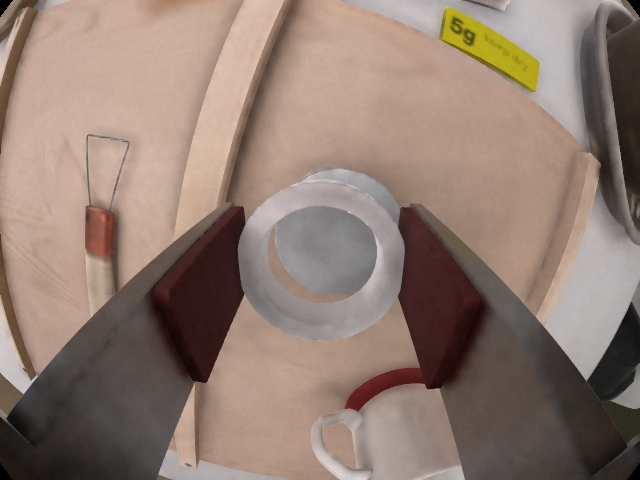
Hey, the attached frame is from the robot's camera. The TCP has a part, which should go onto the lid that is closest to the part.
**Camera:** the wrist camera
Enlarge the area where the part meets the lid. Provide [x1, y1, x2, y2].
[200, 120, 470, 390]
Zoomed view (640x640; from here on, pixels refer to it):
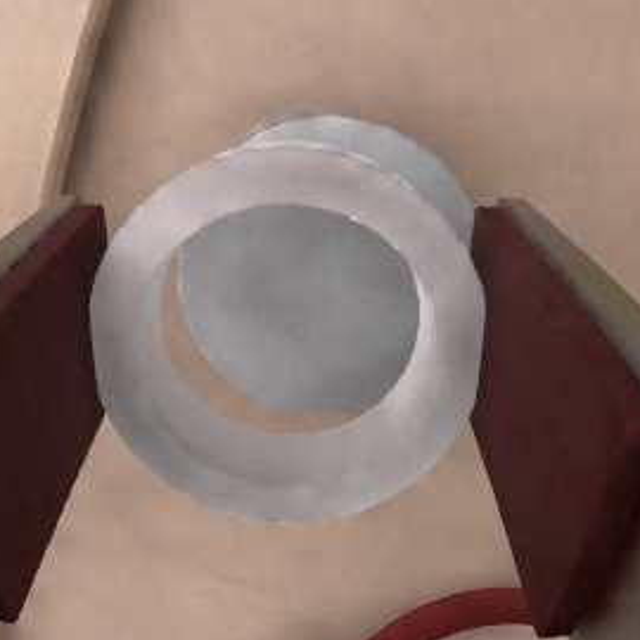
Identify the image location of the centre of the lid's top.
(335, 278)
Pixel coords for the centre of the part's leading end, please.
(289, 318)
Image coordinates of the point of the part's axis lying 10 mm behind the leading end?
(286, 347)
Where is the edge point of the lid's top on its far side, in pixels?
(373, 412)
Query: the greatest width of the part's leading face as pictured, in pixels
346
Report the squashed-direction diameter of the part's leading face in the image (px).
326
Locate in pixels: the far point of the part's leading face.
(335, 463)
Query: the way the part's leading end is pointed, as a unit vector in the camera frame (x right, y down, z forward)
[0.03, -0.28, 0.96]
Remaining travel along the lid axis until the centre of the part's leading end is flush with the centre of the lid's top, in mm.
17.6 mm
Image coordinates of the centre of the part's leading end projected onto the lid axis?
(351, 315)
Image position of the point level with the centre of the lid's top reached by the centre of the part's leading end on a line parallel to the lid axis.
(283, 280)
